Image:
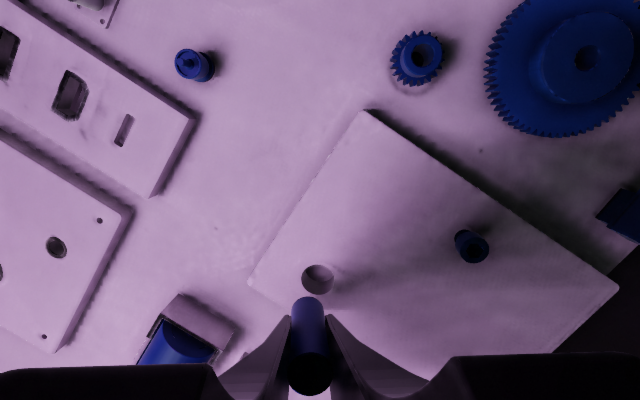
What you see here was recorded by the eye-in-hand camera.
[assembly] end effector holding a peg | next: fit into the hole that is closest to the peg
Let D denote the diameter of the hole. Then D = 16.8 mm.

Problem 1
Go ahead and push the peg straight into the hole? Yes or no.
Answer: No. Swing the peg's tail end 6° left and 11° to the far side, pivoting on its leading end. Shift the peg 1.9 mm right and 9.2 mm to the near side. Then slide it straight in.
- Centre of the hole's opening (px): x=317, y=279
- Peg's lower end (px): x=307, y=311
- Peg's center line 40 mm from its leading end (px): x=309, y=359
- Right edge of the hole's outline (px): x=334, y=283
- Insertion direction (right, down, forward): [0.09, -0.26, 0.96]
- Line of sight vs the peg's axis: 24°
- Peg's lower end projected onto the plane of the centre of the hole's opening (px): x=311, y=294
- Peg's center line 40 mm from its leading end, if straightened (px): x=293, y=375
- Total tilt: 12°
